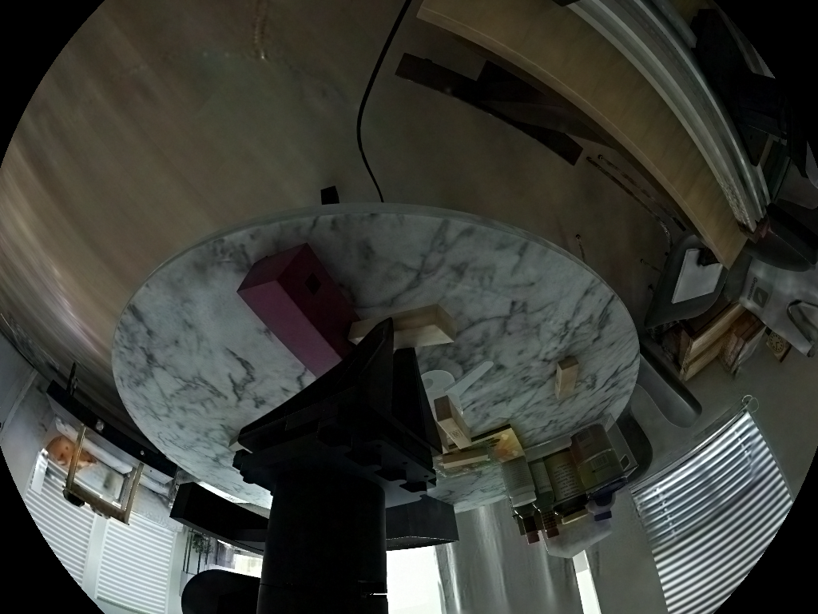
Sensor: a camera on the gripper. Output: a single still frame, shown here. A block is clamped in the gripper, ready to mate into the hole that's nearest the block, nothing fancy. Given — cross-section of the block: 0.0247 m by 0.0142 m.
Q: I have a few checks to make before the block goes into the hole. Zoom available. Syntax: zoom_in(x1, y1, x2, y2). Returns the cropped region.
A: zoom_in(340, 280, 510, 450)
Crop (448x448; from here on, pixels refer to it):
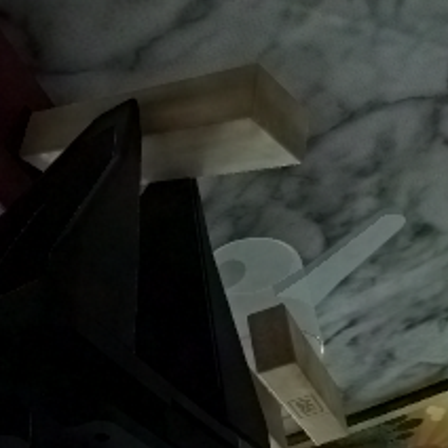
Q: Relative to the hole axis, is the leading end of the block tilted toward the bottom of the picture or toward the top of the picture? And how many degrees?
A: 4° down
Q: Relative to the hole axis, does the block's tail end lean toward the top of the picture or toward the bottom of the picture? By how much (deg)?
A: 4° up
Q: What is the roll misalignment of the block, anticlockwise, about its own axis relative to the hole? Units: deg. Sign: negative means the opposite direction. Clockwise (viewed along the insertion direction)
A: 13
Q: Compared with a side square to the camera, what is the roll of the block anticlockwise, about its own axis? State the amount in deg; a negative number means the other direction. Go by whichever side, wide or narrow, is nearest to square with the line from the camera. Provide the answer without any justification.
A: -33
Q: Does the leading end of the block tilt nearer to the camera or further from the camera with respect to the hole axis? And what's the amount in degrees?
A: 9° further
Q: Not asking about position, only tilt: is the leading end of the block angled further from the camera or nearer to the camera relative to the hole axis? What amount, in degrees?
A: 9° further
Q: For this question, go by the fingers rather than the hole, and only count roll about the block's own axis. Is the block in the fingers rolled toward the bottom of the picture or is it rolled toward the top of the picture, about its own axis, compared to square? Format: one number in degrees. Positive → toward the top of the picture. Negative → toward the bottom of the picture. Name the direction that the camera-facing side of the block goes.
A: -14
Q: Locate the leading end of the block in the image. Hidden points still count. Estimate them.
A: [53, 153]
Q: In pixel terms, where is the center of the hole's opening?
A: [37, 153]
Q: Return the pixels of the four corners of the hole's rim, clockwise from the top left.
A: [25, 102], [69, 161], [50, 203], [3, 145]
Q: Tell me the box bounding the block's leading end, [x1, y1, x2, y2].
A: [16, 111, 87, 193]
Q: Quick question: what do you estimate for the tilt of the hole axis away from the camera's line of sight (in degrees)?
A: 52
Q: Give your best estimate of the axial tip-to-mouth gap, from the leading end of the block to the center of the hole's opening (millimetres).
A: 5.8
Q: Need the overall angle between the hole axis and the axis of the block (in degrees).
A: 10
